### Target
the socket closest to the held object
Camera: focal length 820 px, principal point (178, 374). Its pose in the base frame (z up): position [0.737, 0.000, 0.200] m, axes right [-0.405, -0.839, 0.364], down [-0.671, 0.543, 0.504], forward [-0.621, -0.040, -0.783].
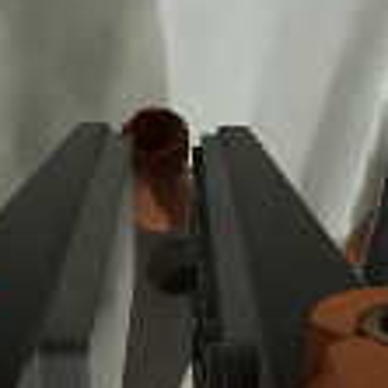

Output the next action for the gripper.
Swing the held object's tail end 7 degrees to the left, pivoting on its leading end. Shift the held object 0.9 mm to the left and 3.5 mm away from the viewer. Then slide it straight in.
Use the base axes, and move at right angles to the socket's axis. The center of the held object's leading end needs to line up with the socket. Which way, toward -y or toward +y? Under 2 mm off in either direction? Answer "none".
none
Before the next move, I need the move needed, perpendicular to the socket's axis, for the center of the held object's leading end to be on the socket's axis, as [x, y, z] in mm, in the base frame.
[1.8, 0.1, -3.2]
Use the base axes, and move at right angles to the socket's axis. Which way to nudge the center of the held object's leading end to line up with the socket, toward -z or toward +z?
-z
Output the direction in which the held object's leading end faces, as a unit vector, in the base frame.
[-0.84, 0.11, -0.52]
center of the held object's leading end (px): (165, 210)
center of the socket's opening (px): (179, 265)
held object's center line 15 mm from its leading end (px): (156, 144)
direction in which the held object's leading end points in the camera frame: [0.06, 0.36, 0.93]
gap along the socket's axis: 22.0 mm
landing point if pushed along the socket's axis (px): (191, 280)
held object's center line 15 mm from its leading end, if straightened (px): (142, 145)
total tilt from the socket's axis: 7 degrees
